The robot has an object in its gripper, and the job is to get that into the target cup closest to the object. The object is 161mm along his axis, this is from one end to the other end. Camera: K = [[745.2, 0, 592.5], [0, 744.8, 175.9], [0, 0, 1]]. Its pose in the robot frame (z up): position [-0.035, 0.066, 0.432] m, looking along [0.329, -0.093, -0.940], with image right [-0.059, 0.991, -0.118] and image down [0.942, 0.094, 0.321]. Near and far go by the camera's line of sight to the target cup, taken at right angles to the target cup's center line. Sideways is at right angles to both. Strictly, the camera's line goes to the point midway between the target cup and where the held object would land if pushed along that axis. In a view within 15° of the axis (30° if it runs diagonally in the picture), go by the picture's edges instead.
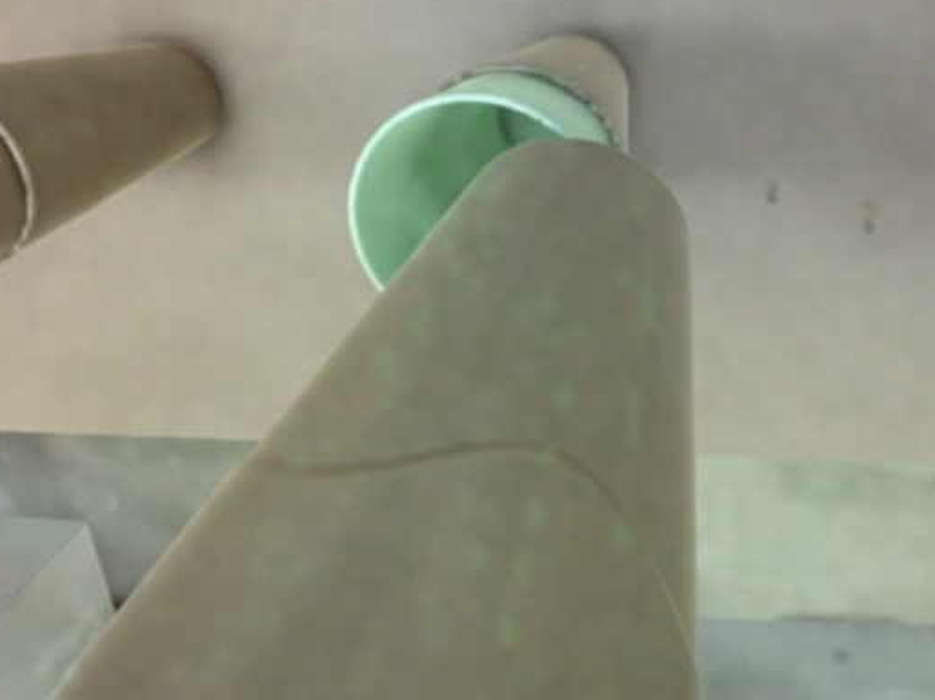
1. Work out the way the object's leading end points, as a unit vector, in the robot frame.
[-0.19, 0.05, -0.98]
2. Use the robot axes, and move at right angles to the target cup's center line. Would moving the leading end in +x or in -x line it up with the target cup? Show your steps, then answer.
Move right ≈ -28.1 mm, along [0.40, 0.92, 0.00]
Move away from the camera ≈ 23.8 mm, along [0.92, -0.40, 0.00]
x: -28.1 × 0.4 + 23.8 × 0.92 = 10.7 mm
=> +x
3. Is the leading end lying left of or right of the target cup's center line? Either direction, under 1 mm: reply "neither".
right
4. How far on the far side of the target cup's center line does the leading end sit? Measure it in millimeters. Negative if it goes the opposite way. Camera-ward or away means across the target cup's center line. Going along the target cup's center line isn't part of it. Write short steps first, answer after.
Leading end at (575, 238), target cup at (477, 227)
Gap along the axis ≈ 23.9 mm
Pushed straight in, it lands at (586, 208)
Its miss has a component of 67.1 px toward the camera
Scale that way ≈ 2.82 px/mm
Offset = 67.1 / 2.82 = 23.8 mm
=> -23.8
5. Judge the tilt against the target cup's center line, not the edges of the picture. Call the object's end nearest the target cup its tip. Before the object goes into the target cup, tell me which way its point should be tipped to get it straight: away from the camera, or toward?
Away
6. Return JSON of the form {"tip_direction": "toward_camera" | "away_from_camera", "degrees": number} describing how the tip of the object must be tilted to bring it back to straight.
{"tip_direction": "away_from_camera", "degrees": 11}
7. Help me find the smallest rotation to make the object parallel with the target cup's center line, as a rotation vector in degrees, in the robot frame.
[-3, -11, 0]
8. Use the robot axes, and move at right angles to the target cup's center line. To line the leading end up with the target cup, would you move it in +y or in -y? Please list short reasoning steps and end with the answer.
Move right ≈ -28.1 mm, along [0.40, 0.92, 0.00]
Move away from the camera ≈ 23.8 mm, along [0.92, -0.40, 0.00]
y: -28.1 × 0.92 + 23.8 × -0.4 = -35.4 mm
=> -y
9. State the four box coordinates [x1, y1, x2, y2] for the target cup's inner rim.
[355, 101, 604, 340]
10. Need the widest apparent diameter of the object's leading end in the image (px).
230 px
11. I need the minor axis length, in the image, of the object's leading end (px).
187 px
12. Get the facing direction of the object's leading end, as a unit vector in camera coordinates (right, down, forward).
[0.17, -0.48, 0.86]
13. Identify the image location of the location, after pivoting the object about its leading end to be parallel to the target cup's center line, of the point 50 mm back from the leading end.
(544, 326)
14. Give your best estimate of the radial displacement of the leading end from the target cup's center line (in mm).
36.8 mm
